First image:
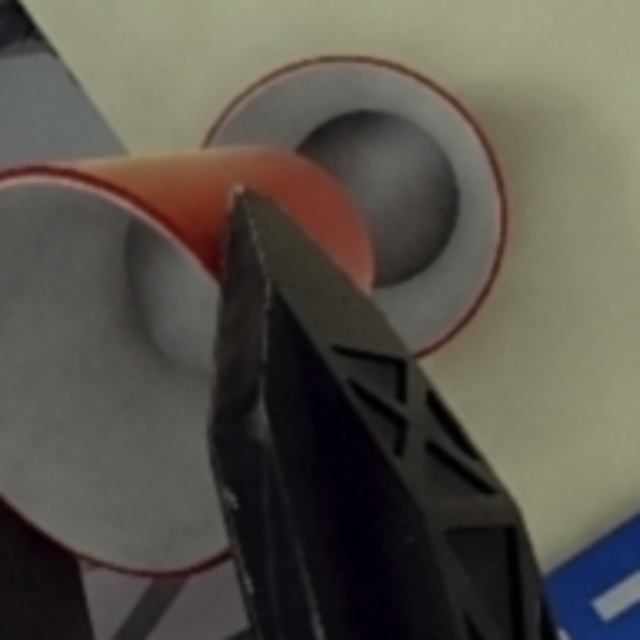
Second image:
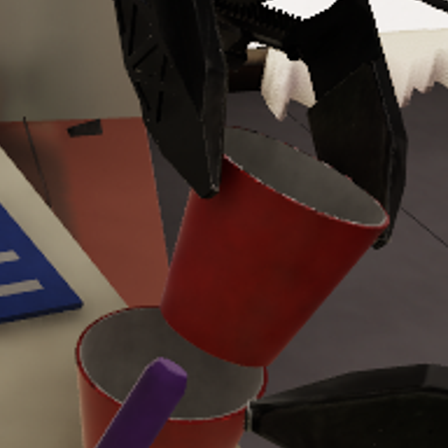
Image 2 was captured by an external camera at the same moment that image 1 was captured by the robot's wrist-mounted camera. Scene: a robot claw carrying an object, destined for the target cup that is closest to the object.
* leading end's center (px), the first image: (268, 253)
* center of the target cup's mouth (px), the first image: (343, 218)
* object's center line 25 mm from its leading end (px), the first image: (186, 311)
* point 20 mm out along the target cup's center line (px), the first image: (323, 232)
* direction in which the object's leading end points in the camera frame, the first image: [0.47, -0.31, 0.83]
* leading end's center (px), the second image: (216, 331)
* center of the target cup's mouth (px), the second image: (172, 360)
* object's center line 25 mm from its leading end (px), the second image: (257, 254)
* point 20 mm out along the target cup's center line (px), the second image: (183, 301)
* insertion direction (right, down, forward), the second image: [-0.16, 0.84, 0.52]
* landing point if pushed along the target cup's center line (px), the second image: (210, 359)
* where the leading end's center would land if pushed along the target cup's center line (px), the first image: (281, 245)
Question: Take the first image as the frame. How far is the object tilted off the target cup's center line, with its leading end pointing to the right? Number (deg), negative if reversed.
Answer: 14
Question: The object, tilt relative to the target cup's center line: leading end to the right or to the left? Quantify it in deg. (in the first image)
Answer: right, 14°
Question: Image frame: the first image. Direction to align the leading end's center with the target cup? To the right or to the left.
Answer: right
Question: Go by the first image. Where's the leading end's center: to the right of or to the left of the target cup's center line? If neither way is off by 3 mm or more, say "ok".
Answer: left
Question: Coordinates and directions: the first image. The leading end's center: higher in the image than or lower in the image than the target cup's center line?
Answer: lower
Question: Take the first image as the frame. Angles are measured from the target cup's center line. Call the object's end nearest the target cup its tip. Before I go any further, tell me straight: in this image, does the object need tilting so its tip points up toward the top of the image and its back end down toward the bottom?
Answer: No
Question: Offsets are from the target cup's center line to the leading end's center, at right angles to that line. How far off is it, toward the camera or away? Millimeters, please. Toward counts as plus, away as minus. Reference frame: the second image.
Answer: -4.5 mm
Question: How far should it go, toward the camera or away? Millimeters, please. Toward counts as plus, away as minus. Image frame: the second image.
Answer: +4.5 mm
